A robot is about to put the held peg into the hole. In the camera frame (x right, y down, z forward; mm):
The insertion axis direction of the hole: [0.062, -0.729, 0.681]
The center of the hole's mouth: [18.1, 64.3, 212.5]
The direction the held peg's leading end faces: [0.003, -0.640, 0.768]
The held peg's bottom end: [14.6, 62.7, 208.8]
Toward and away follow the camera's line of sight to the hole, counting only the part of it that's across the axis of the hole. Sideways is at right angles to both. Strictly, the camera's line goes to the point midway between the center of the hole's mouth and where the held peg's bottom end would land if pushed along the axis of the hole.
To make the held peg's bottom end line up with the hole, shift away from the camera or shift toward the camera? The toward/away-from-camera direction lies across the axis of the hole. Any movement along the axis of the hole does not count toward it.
away
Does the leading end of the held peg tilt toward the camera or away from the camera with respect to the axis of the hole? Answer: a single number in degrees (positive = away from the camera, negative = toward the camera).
7
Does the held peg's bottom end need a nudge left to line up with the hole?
no
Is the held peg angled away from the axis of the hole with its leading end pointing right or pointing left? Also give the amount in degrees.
left, 4°
